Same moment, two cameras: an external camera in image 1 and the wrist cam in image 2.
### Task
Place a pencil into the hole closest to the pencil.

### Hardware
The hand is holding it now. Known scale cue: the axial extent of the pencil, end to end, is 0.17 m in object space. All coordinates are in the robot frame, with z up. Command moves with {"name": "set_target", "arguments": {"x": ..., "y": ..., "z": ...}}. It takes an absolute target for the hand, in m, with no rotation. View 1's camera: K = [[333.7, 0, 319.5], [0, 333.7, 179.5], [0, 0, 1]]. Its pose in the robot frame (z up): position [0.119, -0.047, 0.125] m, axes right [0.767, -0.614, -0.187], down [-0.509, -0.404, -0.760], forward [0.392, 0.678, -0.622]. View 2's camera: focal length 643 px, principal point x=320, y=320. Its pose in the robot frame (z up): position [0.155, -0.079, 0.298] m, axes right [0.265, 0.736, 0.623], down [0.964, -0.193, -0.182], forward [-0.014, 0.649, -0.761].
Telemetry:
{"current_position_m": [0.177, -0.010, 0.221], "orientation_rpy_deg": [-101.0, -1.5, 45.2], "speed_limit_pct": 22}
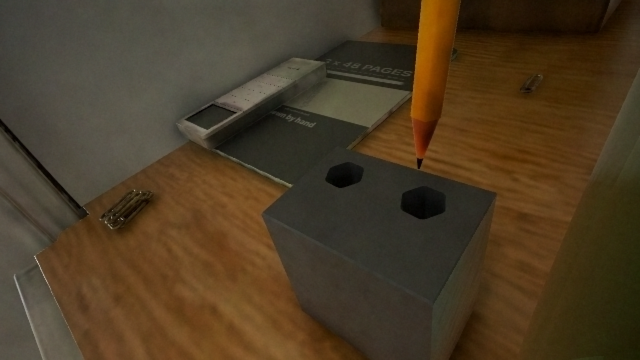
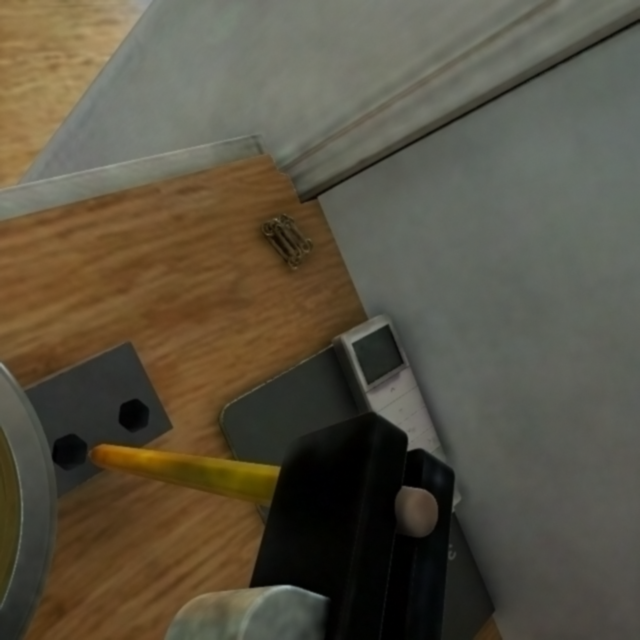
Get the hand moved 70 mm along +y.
{"name": "set_target", "arguments": {"x": 0.177, "y": 0.060, "z": 0.221}}
